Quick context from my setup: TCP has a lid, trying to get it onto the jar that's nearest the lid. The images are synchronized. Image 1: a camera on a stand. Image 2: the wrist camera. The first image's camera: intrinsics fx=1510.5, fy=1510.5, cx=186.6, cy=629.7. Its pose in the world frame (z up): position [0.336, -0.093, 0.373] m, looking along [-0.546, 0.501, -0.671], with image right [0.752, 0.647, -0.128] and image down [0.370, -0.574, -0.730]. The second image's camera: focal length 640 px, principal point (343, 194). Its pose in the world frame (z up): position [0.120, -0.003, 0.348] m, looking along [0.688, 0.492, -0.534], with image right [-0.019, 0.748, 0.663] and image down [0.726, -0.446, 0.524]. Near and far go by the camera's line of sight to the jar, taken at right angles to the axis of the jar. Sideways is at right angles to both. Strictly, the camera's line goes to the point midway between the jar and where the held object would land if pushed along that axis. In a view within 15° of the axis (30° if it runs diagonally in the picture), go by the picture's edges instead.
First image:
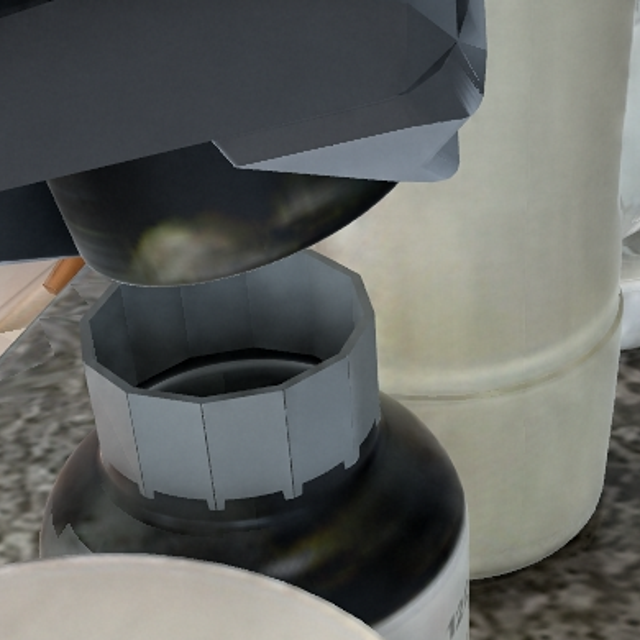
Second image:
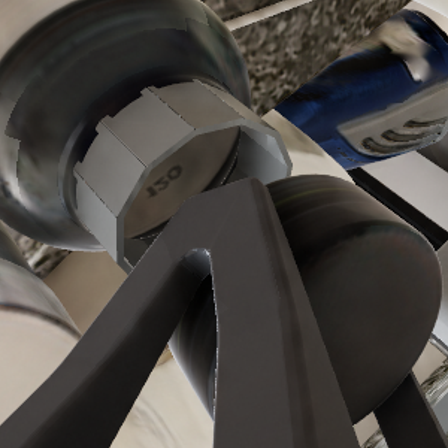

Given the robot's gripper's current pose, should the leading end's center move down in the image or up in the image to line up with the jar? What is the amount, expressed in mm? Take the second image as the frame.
up, 1 mm

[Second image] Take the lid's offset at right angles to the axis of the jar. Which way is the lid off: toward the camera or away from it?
Away from the camera, 6 mm.

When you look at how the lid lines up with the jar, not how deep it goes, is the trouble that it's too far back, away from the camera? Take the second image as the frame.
Yes

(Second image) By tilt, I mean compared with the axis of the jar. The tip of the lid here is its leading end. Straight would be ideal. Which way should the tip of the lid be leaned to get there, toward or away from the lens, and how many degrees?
Toward the lens, 13°
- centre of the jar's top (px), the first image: (223, 317)
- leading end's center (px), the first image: (249, 184)
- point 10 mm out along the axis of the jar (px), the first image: (215, 252)
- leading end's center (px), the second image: (281, 283)
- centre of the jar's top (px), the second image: (211, 210)
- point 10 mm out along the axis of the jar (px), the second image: (240, 238)
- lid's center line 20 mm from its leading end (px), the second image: (339, 347)
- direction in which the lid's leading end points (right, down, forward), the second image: [-0.55, -0.44, 0.71]
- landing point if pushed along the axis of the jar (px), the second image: (222, 225)
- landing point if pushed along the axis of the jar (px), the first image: (264, 321)

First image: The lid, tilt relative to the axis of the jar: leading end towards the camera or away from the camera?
towards

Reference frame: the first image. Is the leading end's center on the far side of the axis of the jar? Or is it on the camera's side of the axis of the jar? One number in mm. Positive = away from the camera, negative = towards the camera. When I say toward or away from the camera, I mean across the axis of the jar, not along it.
-2

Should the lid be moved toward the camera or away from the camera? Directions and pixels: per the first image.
away from the camera
